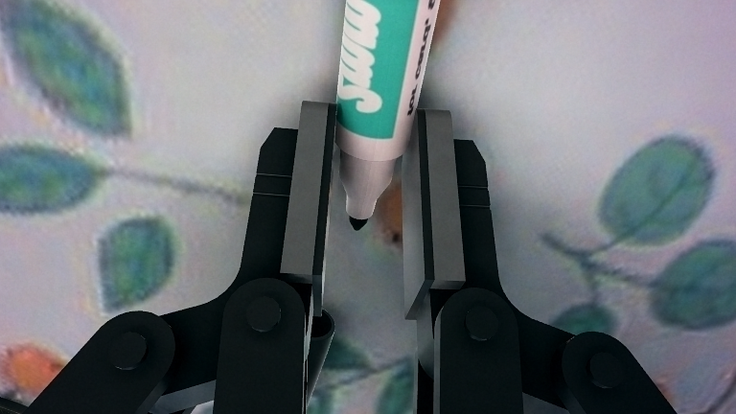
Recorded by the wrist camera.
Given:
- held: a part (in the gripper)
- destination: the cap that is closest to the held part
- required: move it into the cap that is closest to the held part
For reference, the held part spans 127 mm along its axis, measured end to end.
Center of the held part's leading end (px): (356, 228)
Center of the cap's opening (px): (309, 320)
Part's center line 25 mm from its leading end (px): (370, 144)
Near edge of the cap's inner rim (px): (304, 336)
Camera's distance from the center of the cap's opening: 14.8 cm
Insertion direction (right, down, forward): [-0.28, 0.85, 0.44]
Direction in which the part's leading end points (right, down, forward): [-0.13, 0.74, 0.66]
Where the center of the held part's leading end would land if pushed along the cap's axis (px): (323, 330)

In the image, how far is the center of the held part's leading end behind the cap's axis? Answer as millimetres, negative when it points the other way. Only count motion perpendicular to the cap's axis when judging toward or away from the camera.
-2.2

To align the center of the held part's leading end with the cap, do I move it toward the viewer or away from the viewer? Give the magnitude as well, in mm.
Away, 2.2 mm

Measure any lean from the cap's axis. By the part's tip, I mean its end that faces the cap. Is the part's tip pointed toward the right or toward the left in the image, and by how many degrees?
Toward the right, 7°

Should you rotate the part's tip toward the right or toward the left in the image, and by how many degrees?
Toward the left, 7°

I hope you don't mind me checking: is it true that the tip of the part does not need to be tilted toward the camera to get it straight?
No

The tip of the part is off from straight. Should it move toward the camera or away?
toward
